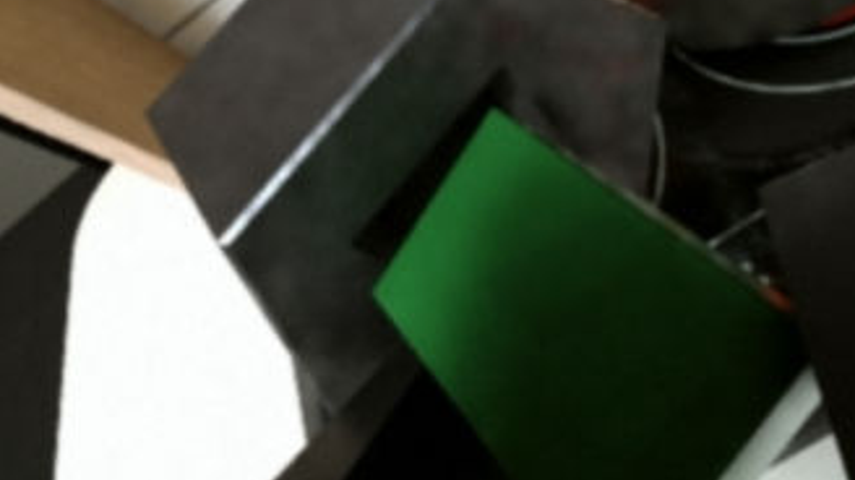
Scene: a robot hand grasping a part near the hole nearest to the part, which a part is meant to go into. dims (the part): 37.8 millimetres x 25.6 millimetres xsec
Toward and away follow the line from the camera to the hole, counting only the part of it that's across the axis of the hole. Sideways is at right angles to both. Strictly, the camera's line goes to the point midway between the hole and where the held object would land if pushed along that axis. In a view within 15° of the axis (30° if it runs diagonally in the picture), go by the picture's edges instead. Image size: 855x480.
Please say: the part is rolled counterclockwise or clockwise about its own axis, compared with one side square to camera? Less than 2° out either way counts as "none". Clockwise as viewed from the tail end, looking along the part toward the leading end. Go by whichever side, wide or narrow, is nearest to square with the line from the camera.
counterclockwise
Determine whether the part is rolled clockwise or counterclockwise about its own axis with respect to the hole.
counterclockwise
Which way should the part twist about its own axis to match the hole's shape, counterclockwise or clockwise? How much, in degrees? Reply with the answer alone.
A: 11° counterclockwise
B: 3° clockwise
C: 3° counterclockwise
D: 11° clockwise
D
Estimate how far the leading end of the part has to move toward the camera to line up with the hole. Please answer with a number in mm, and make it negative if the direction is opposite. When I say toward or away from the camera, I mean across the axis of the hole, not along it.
1.9
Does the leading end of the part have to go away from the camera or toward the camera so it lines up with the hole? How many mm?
toward, 1.9 mm
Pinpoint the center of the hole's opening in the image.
(506, 216)
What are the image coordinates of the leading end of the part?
(523, 232)
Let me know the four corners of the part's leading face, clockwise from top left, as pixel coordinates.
(491, 103), (630, 190), (543, 314), (369, 292)
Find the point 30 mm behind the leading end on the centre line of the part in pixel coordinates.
(697, 386)
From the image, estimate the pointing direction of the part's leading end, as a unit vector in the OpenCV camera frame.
[-0.64, -0.51, 0.58]
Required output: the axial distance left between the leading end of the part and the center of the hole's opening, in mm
2.5 mm
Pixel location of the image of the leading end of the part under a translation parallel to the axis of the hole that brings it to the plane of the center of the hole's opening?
(512, 222)
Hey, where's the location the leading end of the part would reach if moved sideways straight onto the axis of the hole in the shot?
(518, 226)
